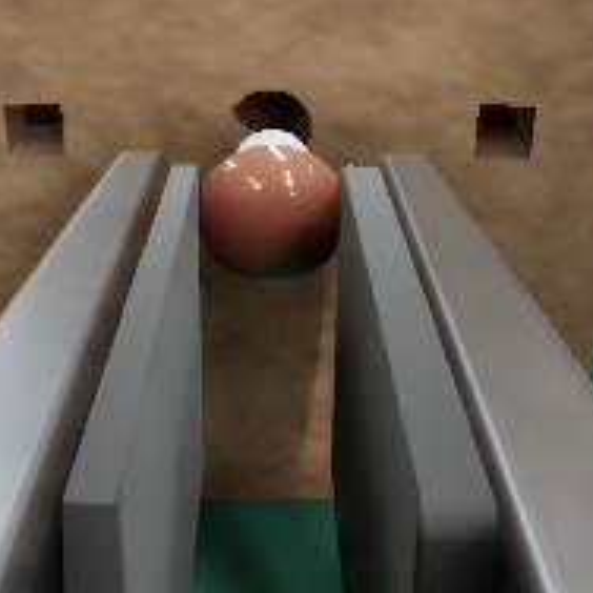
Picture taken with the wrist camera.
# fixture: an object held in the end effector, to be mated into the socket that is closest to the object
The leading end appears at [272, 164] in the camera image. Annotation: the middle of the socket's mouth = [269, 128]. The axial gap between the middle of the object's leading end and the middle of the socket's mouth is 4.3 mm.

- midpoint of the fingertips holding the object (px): [271, 324]
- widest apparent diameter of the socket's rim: 85 px
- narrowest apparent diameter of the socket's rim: 76 px
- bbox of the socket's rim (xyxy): [227, 90, 311, 166]
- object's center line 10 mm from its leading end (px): [272, 219]
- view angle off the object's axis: 26°
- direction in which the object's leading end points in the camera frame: [-0.01, -0.57, 0.82]
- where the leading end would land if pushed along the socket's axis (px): [272, 143]
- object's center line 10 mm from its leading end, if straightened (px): [271, 219]
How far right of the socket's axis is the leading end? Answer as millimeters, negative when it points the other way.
0.3
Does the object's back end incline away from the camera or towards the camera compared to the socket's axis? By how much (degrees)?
0°
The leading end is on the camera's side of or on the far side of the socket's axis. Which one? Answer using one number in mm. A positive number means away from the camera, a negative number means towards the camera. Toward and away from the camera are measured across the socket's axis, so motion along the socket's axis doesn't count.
1.5
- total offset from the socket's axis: 1.6 mm
